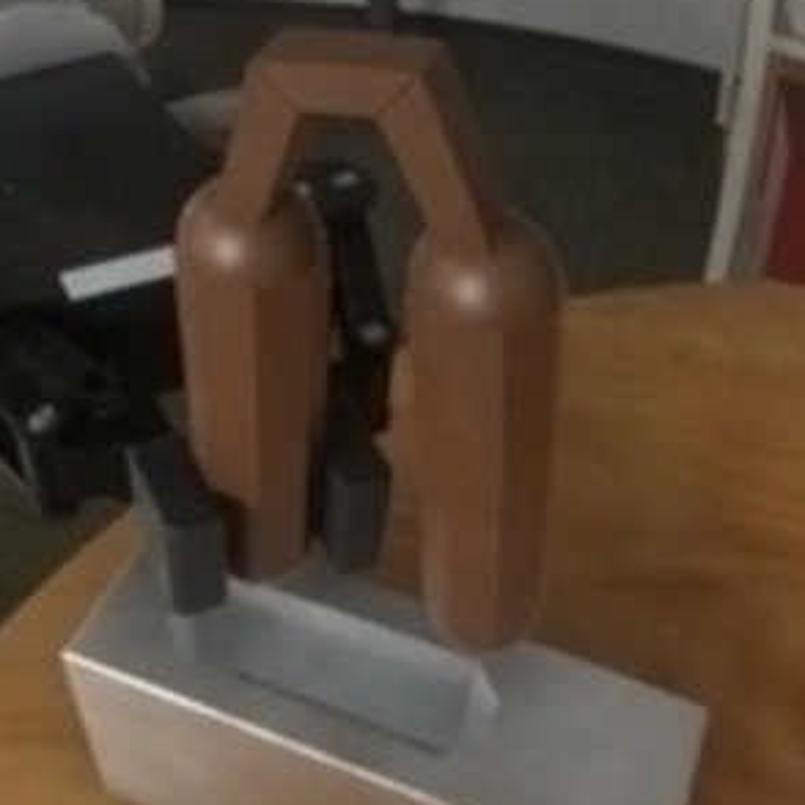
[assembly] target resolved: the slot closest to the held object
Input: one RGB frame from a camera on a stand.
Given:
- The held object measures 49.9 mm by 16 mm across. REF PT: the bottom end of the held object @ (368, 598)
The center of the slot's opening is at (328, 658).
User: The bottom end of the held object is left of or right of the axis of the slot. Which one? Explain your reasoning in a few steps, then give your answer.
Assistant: Leading end at (368, 598), slot at (328, 658)
Gap along the axis ≈ 6.8 mm
Pushed straight in, it lands at (366, 626)
Its miss has a component of 36.0 px right
Scale that way ≈ 6.61 px/mm
Offset = 36.0 / 6.61 = 5.4 mm
Answer: right
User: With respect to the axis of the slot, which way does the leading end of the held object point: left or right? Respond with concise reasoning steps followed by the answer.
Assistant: Leading end at (368, 598)
50 mm back along its center line: (367, 313)
If it were straight, that would be at (380, 308)
The difference has a component of 12.7 px left
At about 9.05 px/mm, that's 12.7 / 9.05 = 1.4 mm
Its back end leans asin(1.4 / 50) = 2° that way, so its leading end points right
Answer: right
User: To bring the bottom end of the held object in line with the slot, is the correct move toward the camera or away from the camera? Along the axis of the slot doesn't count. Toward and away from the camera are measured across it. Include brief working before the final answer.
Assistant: Leading end at (368, 598), slot at (328, 658)
Gap along the axis ≈ 6.8 mm
Pushed straight in, it lands at (366, 626)
Its miss has a component of 34.5 px away from the camera
Scale that way ≈ 5.37 px/mm
Offset = 34.5 / 5.37 = 6.4 mm
Answer: toward
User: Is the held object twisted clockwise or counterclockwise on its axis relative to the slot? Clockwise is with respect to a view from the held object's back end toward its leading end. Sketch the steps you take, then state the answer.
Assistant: Across its leading end, its midline runs from (235, 558) to (508, 642)
Matched to the slot, that would run from (237, 555) to (507, 645)
So it's rolled about 2° counterclockwise
Answer: counterclockwise
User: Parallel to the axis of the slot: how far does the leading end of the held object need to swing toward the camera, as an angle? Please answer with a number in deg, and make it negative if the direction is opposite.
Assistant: 1
